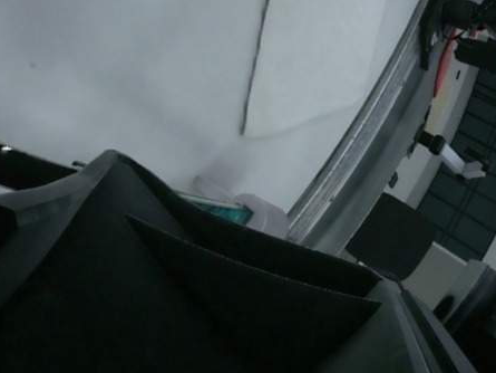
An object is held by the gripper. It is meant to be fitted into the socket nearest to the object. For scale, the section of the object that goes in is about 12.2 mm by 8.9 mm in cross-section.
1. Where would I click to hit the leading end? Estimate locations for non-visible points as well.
[239, 215]
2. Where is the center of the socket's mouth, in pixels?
[243, 217]
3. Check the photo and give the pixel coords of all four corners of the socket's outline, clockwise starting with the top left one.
[243, 204], [254, 212], [242, 230], [231, 221]
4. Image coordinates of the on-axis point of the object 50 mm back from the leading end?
[196, 209]
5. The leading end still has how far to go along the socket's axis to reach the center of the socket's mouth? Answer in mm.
7.6 mm
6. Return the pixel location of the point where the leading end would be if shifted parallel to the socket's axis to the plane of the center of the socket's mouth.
[245, 217]
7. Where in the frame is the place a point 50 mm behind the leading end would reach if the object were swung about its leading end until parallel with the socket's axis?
[189, 195]
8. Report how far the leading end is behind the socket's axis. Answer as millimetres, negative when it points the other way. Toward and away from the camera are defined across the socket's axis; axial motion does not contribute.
-1.6
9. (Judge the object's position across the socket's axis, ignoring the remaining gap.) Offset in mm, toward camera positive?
1.6 mm
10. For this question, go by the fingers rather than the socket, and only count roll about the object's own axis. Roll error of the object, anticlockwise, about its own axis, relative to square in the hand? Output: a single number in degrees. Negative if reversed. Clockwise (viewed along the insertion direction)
+3
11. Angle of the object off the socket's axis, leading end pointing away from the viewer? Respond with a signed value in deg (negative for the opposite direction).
+7
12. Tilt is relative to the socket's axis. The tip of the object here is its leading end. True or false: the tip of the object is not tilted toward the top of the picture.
False
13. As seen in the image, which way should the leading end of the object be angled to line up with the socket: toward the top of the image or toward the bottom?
bottom
